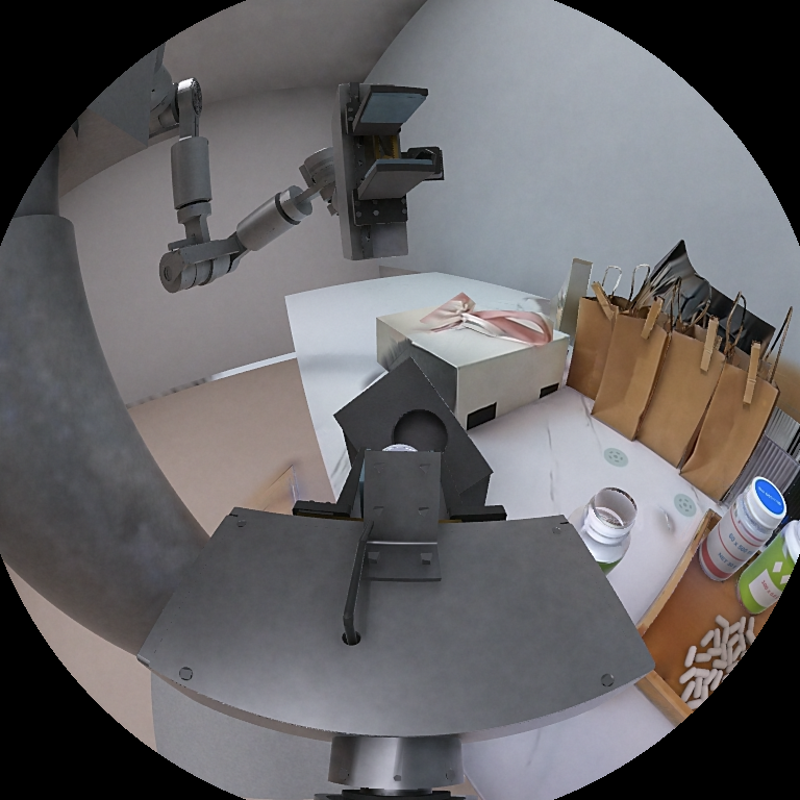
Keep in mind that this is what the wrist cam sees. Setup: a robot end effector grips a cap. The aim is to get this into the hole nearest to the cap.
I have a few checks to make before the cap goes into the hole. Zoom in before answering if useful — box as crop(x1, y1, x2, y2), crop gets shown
crop(310, 360, 520, 570)
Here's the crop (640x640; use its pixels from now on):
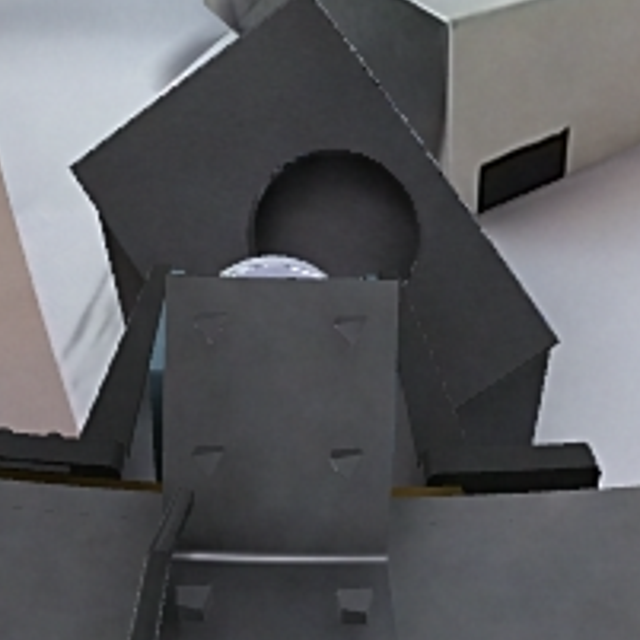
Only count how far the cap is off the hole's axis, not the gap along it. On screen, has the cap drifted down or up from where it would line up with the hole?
Down
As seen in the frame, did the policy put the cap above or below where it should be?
Below
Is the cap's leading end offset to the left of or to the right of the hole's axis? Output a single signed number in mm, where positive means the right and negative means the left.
-13
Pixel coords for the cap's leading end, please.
(272, 338)
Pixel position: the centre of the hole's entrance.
(332, 236)
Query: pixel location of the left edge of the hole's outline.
(246, 234)
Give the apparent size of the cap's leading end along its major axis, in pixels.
167 px
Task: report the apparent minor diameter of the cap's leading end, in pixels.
159 px
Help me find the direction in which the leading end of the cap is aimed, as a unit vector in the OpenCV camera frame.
[-0.01, 0.00, 1.00]
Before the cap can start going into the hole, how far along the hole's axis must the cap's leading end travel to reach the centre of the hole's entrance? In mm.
Unclear when looking along the axis: probably 0 to 11 mm. A look from the side would help.
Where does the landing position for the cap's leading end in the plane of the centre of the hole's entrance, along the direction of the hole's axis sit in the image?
(278, 331)
